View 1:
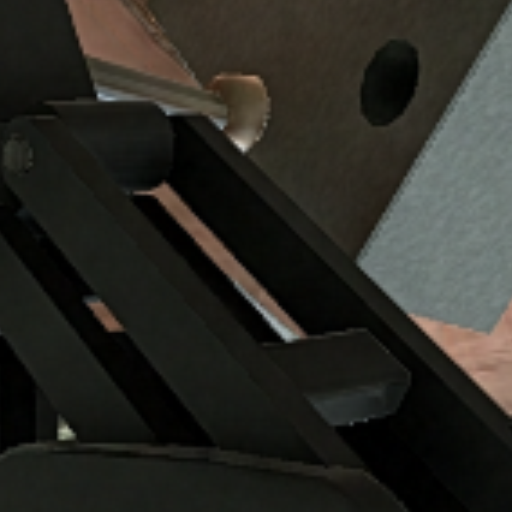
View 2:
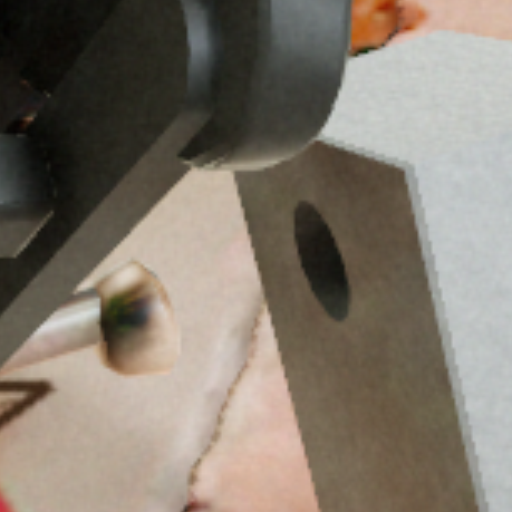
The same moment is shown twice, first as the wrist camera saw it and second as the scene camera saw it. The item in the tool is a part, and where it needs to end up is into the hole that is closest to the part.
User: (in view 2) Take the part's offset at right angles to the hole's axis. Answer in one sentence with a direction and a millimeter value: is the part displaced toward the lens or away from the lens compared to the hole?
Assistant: It is displaced 8.9 mm toward the lens.
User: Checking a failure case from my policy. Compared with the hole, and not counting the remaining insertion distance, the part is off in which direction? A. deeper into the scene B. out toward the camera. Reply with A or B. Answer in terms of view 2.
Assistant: B
